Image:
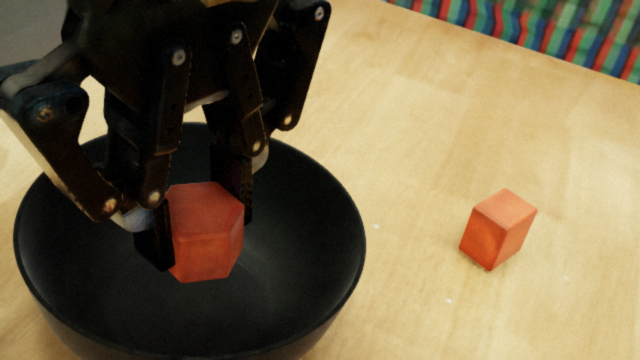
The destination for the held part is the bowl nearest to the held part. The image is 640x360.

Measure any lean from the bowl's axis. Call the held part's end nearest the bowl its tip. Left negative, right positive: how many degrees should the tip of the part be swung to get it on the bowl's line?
-3°

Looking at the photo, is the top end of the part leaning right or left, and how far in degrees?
Left, 3°

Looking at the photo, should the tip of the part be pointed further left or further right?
It should be pointed further left.

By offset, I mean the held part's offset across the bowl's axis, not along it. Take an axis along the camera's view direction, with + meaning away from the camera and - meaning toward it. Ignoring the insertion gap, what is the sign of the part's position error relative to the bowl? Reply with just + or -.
-

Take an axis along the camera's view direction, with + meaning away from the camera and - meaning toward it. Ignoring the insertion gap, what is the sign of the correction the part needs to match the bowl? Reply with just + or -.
+

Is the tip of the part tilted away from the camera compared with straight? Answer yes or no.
yes

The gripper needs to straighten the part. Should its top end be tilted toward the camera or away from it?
away

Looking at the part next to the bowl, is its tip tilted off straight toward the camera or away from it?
Its tip is tilted off away from the camera.
